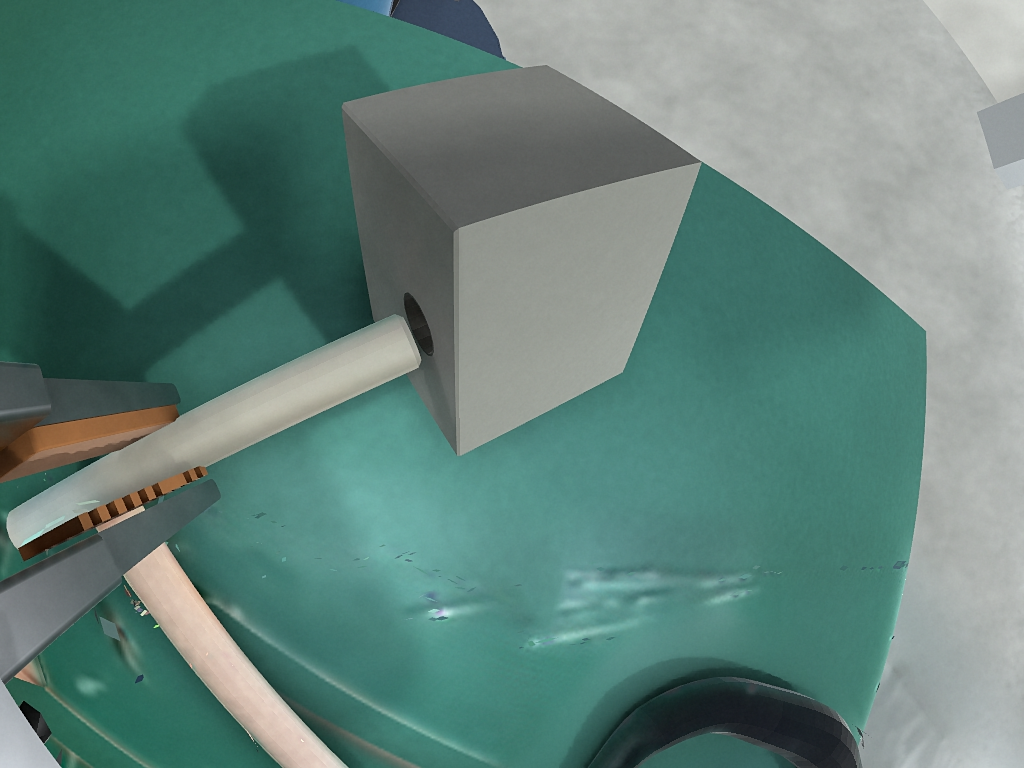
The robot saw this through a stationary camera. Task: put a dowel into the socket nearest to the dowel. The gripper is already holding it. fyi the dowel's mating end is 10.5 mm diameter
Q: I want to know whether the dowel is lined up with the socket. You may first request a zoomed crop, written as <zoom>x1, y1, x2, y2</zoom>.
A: <zoom>180, 200, 440, 460</zoom>
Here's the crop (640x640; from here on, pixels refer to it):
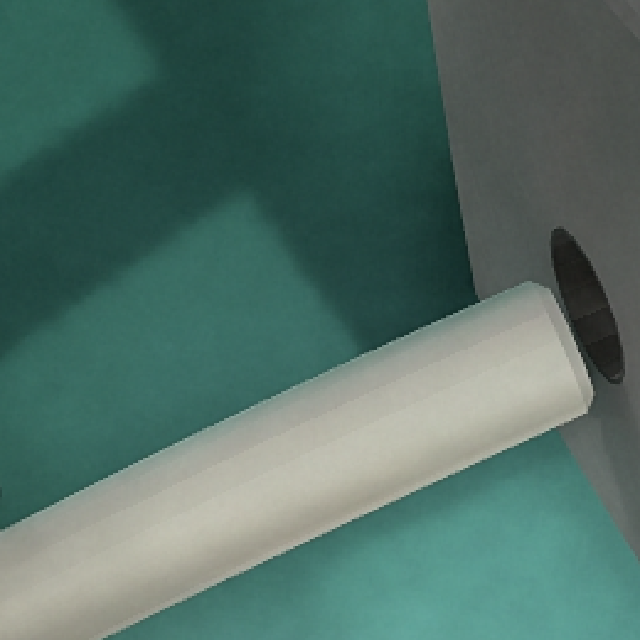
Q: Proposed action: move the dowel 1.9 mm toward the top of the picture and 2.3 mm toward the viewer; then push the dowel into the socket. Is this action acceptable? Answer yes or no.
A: No. Swing the dowel's back end 9° toward the viewer, pivoting on its leading end. Then make that move, and guide it straight in.
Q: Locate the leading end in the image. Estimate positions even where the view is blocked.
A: (570,341)
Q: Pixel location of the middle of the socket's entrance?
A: (586,306)
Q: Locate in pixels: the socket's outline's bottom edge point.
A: (616,379)
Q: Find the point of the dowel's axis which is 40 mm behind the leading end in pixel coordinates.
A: (92,564)
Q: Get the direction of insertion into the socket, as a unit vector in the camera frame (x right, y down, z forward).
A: [0.84, -0.40, 0.36]
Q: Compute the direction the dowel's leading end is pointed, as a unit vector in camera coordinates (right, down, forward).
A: [0.89, -0.41, 0.21]
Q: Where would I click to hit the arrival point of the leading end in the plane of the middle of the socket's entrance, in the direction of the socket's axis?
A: (588,333)
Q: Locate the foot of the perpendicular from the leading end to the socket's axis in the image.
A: (567,314)
